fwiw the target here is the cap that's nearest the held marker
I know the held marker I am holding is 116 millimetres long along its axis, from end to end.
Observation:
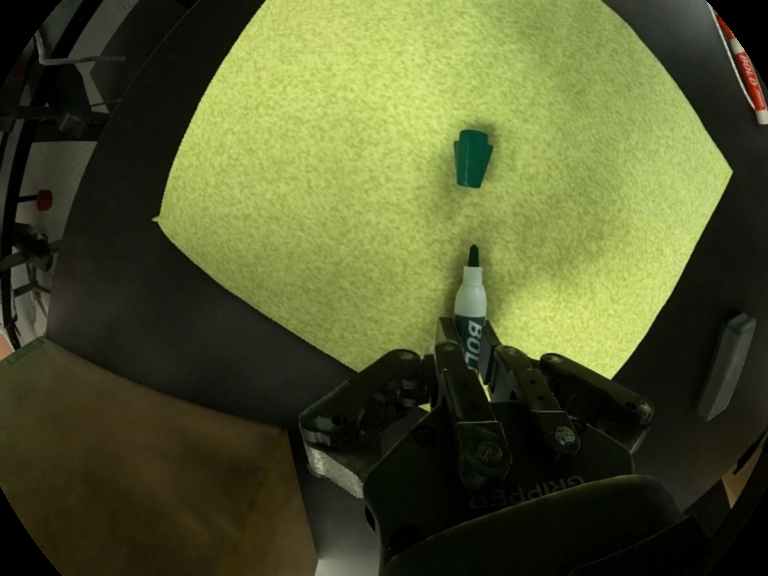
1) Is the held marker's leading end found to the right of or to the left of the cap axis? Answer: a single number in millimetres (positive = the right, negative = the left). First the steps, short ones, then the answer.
Leading end at [474, 244], cap at [468, 186]
Gap along the axis ≈ 29.9 mm
Pushed straight in, it lands at [482, 189]
Its miss has a component of 14.5 px to the right
Scale that way ≈ 1.93 px/mm
Offset = 14.5 / 1.93 = 7.5 mm
Answer: 7.5
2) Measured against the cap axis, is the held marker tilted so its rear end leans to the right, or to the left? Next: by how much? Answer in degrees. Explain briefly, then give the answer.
Leading end at [474, 244]
50 mm back along its center line: [468, 335]
If it were straight, that would be at [457, 328]
The difference has a component of 10.8 px to the right
At about 1.73 px/mm, that's 10.8 / 1.73 = 6.2 mm
Its rear end leans asin(6.2 / 50) = 7° that way, so its leading end points to the left
Answer: Right, 7 deg
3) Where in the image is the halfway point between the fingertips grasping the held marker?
[464, 332]
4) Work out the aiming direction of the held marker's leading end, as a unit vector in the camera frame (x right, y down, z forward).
[0.03, -0.99, -0.11]
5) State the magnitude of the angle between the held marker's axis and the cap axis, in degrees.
13 deg
